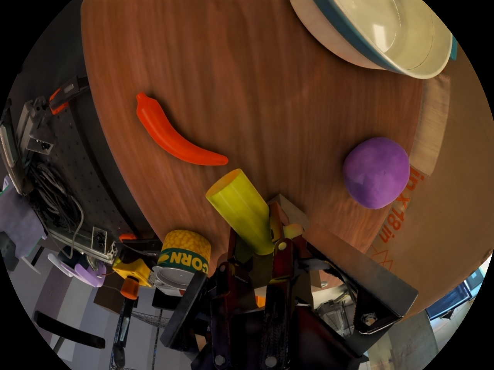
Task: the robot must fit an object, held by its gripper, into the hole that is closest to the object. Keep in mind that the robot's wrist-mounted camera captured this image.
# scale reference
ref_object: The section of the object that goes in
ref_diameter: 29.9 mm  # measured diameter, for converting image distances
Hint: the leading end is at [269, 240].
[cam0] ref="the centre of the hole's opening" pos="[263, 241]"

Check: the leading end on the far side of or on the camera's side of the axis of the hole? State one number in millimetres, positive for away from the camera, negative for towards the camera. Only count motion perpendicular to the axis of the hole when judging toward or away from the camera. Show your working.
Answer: Leading end at [269, 240], hole at [263, 241]
Gap along the axis ≈ 5.4 mm
Pushed straight in, it lands at [274, 242]
Its miss has a component of 9.3 px towards the camera
Scale that way ≈ 0.77 px/mm
Offset = 9.3 / 0.77 = 12.1 mm
Final answer: -12.1
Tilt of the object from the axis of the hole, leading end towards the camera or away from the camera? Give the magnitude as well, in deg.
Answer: towards, 1°
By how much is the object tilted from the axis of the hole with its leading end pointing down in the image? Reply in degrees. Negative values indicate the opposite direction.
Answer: 17
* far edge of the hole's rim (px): [254, 236]
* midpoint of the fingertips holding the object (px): [259, 219]
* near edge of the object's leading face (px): [281, 245]
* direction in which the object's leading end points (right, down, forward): [0.57, 0.76, 0.31]
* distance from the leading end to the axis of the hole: 12.6 mm
